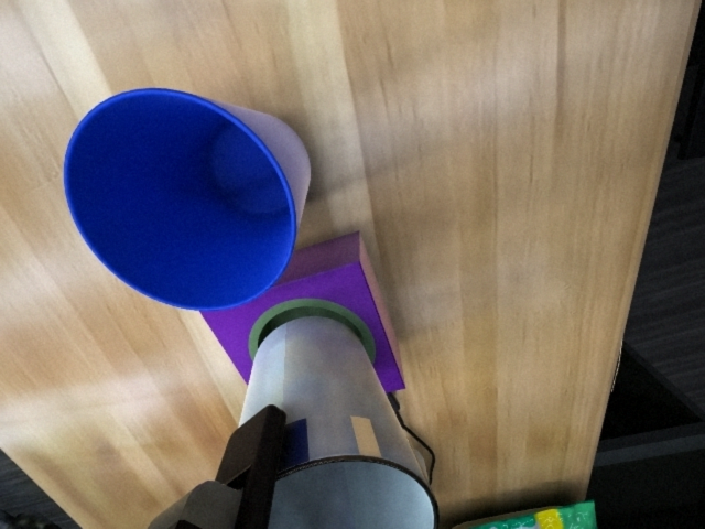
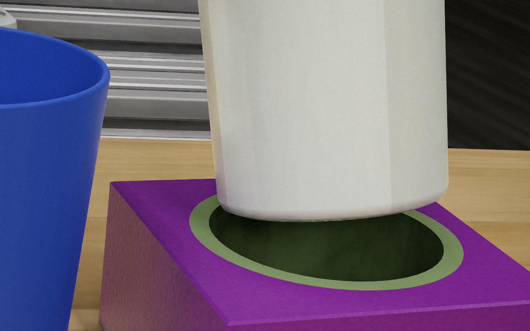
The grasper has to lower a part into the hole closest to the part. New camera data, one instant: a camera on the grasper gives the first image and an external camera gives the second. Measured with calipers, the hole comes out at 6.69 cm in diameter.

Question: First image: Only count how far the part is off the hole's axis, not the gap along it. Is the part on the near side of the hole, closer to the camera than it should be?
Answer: No

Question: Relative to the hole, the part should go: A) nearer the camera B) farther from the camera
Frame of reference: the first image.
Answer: A

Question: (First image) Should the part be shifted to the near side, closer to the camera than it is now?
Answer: Yes

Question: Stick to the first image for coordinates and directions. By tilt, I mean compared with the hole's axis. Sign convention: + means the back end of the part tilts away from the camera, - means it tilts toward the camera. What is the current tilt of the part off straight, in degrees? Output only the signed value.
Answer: -12

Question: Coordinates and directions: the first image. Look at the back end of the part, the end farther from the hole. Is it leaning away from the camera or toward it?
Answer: Toward it

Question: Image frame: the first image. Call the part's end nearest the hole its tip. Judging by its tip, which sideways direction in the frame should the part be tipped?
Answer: Right
